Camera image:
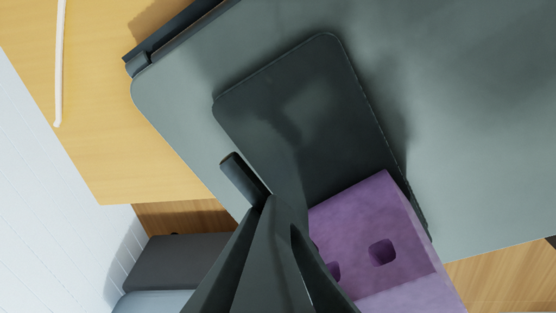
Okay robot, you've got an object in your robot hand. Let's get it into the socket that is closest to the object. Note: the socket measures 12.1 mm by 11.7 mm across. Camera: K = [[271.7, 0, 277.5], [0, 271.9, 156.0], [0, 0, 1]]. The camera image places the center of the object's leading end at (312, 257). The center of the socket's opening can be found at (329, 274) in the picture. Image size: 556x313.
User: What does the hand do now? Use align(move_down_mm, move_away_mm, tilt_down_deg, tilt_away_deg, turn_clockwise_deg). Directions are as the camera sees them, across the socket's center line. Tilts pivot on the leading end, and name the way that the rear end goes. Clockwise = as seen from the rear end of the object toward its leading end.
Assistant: align(0.3, -0.4, 5, -8, 4)
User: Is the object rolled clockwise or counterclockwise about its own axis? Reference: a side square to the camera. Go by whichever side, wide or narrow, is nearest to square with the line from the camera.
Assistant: clockwise
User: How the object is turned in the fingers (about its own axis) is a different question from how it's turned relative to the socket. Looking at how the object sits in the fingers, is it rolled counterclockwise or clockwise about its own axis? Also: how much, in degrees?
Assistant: counterclockwise, 1°
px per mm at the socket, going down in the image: 2.1
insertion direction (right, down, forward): [0.63, 0.68, 0.37]
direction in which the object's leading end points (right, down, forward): [0.61, 0.76, 0.23]
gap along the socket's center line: 14.3 mm
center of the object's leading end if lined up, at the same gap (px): (312, 258)
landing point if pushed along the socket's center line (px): (329, 273)
